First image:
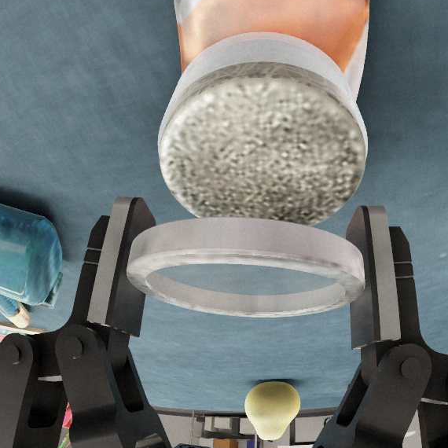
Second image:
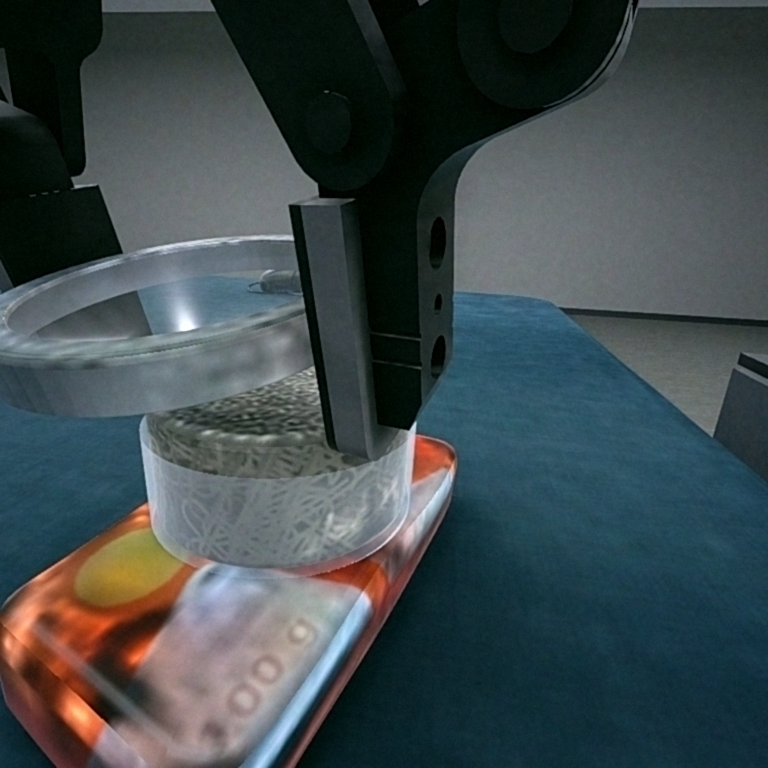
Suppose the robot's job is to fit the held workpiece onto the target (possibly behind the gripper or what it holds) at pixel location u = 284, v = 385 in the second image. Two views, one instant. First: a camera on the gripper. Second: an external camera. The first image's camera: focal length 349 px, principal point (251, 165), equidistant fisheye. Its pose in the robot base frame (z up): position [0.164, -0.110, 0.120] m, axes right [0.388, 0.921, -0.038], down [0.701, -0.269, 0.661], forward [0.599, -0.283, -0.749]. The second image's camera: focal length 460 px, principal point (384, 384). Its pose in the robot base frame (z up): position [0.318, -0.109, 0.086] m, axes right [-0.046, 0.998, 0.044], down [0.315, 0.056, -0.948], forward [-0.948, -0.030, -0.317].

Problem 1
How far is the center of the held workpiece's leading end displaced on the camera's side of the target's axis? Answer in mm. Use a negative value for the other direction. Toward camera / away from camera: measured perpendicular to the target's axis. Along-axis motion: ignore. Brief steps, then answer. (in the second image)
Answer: The second image: leading end at (201, 319), target at (284, 385)
The first image: leading end at (246, 268), target at (261, 174)
Let g be the gap along the axis, d the offset away from the second image's camera, and s the offset to the right in the second image
s ≈ -15.1 mm
In the second image it looks 12.2 mm out along the axis: 0.95 g + 0.32 d + 0.02 s = 12.2
In the first image it looks 25.4 mm out along the axis: 0.68 g - 0.55 d - 0.49 s = 25.4
Solving: g = 17.1 mm, d = -11.6 mm
Answer: 11.6

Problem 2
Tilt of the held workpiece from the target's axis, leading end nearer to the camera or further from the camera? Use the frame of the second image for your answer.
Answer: further

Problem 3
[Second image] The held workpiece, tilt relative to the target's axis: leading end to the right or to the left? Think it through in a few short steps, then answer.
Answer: Leading end at (201, 319)
10 mm back along its center line: (185, 263)
If it were straight, that would be at (197, 261)
The difference has a component of 10.4 px to the left
At about 6.36 px/mm, that's 10.4 / 6.36 = 1.6 mm
Its rear end leans asin(1.6 / 10) = 9° that way, so its leading end points to the right
Answer: right

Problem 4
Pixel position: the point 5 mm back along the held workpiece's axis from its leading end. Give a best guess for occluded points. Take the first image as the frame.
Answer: (245, 285)

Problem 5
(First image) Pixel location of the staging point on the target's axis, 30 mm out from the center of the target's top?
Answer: (259, 273)

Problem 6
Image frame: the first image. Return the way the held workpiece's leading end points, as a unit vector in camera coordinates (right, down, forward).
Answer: [0.05, -0.81, 0.58]

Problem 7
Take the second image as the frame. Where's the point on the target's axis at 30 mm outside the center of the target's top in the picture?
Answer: (281, 244)

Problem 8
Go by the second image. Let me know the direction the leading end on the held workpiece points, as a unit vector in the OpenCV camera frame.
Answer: [0.07, 0.86, 0.50]

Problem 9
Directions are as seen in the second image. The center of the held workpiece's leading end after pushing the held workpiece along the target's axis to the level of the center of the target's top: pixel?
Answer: (209, 409)

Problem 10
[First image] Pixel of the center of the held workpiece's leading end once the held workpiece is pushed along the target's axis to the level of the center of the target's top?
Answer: (249, 219)
